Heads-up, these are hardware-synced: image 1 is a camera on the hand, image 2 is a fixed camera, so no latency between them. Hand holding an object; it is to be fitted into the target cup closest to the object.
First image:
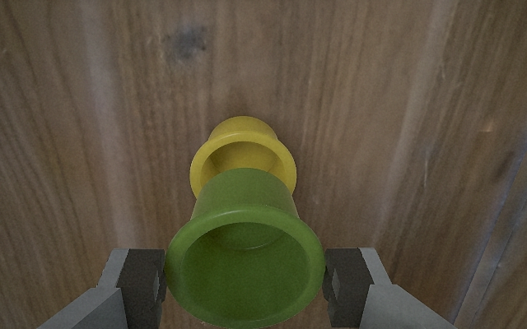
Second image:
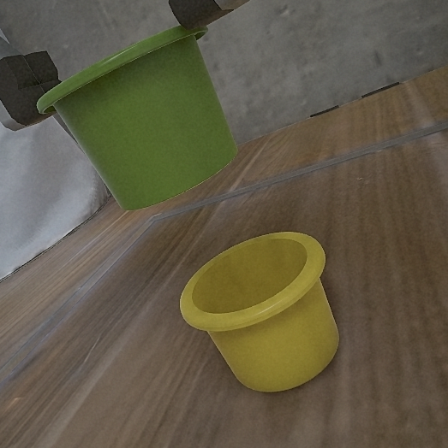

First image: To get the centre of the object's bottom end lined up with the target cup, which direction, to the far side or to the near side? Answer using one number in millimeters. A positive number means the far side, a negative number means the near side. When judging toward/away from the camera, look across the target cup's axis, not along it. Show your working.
The first image: leading end at (245, 210), target cup at (243, 180)
The second image: leading end at (179, 177), target cup at (247, 271)
Let g be the gap along the axis, d the offset away from the first image's camera, and s the offset to the right in the first image
s ≈ 0.5 mm
In the first image it looks 11.8 mm out along the axis: 0.53 g + 0.85 d = 11.8
In the second image it looks 33.8 mm out along the axis: 0.89 g + 0.4 d + 0.19 s = 33.8
Solving: g = 43.9 mm, d = -13.5 mm
Final answer: 13.5
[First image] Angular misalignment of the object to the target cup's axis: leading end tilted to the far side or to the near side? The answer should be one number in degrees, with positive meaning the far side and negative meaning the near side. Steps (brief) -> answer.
Leading end at (245, 210)
30 mm back along its center line: (245, 262)
If it were straight, that would be at (245, 264)
The difference has a component of 1.8 px to the near side
At about 2.26 px/mm, that's 1.8 / 2.26 = 0.8 mm
Its back end leans asin(0.8 / 30) = 2° that way, so its leading end points to the far side
Final answer: 2
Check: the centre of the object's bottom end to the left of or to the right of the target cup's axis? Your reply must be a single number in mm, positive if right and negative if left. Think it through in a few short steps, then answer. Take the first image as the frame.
Leading end at (245, 210), target cup at (243, 180)
Gap along the axis ≈ 43.6 mm
Pushed straight in, it lands at (244, 158)
Its miss has a component of 1.0 px right
Scale that way ≈ 1.98 px/mm
Offset = 1.0 / 1.98 = 0.5 mm
Final answer: 0.5
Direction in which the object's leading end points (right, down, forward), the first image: [-0.05, -0.47, 0.88]
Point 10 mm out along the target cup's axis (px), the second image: (235, 248)
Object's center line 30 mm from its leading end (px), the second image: (131, 84)
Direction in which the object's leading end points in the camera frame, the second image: [0.43, 0.86, 0.29]
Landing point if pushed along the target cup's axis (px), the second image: (237, 293)
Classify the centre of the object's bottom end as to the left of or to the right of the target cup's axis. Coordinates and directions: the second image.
Left
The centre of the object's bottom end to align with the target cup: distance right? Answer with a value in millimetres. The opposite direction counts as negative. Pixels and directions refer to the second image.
6.4
